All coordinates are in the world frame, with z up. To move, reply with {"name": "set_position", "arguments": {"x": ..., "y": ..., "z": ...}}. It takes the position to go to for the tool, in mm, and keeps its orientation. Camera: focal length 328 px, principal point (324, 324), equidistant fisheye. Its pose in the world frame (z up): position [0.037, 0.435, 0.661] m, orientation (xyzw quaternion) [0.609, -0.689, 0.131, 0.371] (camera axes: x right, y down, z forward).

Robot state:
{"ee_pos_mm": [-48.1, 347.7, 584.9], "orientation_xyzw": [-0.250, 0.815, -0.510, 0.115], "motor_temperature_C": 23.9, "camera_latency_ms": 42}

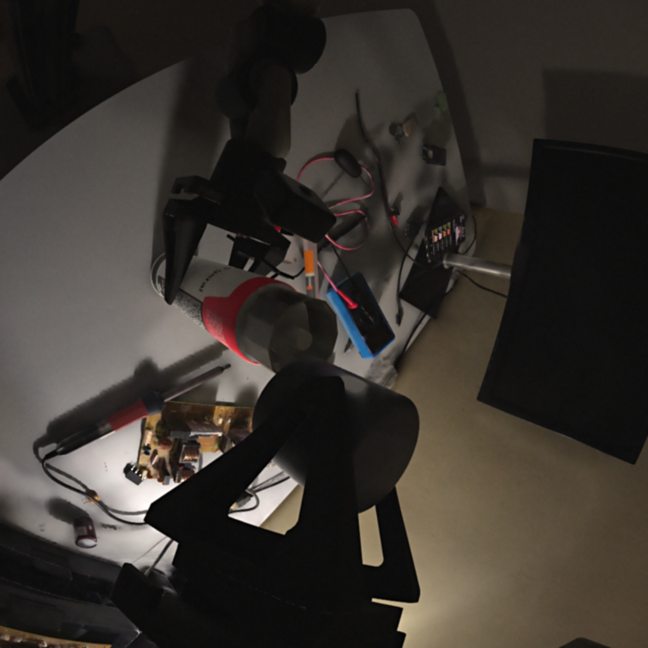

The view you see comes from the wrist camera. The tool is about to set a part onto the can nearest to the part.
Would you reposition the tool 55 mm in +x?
{"name": "set_position", "arguments": {"x": 6.9, "y": 347.7, "z": 584.9}}
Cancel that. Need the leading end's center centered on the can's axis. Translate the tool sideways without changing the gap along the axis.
{"name": "set_position", "arguments": {"x": -25.3, "y": 326.1, "z": 584.9}}
